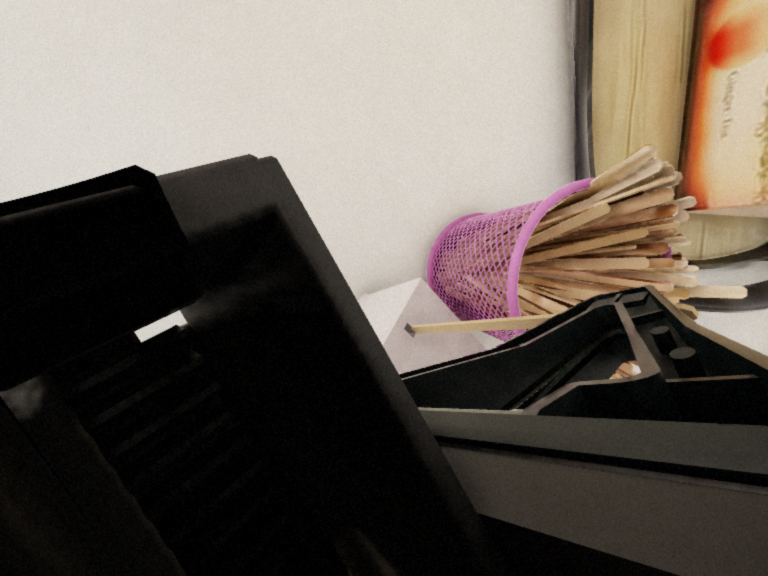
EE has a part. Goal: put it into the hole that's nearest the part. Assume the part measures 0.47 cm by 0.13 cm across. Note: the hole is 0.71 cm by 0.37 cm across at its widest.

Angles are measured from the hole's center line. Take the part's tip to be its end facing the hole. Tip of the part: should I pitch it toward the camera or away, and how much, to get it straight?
Toward, 11°
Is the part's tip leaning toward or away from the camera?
It's leaning away from the camera.
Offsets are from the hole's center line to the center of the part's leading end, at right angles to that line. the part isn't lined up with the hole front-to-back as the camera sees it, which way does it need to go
back, away from the camera
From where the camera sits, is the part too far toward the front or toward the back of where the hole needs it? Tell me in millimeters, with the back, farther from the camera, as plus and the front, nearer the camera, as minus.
-3 mm
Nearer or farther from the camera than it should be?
nearer
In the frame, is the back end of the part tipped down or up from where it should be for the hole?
down
